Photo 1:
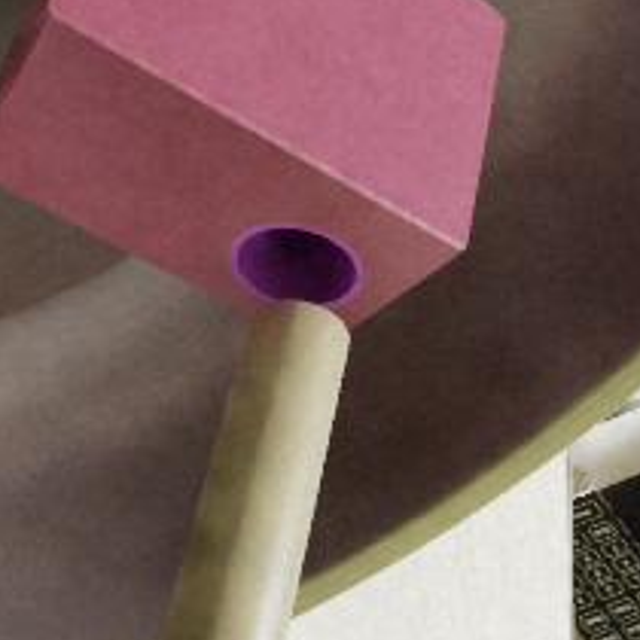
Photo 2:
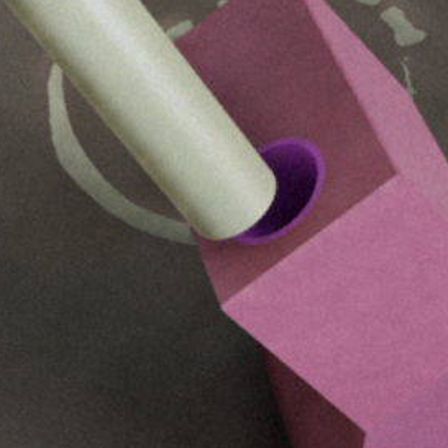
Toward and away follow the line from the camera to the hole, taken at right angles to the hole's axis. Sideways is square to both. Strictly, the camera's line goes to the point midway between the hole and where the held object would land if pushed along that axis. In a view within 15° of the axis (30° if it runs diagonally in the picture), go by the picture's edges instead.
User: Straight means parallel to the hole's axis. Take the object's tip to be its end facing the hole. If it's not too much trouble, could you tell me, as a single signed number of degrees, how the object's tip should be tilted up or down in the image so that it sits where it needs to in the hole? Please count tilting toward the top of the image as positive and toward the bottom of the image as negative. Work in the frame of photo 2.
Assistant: +7°
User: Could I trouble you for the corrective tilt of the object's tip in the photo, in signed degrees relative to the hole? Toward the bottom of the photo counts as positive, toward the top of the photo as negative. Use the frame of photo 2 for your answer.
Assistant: -7°
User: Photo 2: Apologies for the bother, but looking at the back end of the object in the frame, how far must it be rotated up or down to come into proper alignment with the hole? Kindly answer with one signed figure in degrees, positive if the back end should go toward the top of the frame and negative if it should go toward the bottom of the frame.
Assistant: -7°
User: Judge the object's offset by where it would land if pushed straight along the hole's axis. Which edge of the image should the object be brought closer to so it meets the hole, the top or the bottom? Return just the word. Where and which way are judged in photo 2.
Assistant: top
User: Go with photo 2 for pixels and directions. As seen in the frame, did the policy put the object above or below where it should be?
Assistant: Below
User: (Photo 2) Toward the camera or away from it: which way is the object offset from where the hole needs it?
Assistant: Toward
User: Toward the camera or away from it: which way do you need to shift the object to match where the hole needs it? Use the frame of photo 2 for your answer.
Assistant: Away
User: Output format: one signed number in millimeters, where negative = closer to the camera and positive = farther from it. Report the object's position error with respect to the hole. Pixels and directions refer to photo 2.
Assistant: -2.4
